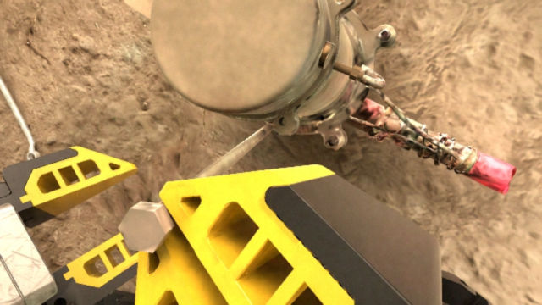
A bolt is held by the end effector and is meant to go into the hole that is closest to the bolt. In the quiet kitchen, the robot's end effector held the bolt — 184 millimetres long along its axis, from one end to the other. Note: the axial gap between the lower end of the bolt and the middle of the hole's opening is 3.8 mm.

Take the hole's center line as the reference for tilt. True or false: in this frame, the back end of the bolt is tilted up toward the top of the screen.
False
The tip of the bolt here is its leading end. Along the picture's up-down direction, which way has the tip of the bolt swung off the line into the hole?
Upward
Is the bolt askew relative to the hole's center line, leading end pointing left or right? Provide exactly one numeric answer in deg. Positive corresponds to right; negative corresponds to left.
-7
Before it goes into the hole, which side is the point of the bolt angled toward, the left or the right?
It's angled toward the left.
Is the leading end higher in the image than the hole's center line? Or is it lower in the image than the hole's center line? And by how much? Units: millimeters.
2.6 mm lower
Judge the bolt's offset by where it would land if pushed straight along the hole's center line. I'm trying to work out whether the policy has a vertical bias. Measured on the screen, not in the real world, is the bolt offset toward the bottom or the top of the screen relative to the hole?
Bottom
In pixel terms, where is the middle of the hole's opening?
[283, 121]
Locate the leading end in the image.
[271, 125]
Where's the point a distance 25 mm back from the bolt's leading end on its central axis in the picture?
[265, 130]
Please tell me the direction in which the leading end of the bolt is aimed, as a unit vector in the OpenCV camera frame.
[0.15, -0.19, 0.97]
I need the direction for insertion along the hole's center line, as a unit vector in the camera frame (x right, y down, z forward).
[0.27, -0.10, 0.96]
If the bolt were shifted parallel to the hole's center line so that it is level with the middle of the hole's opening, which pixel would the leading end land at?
[272, 125]
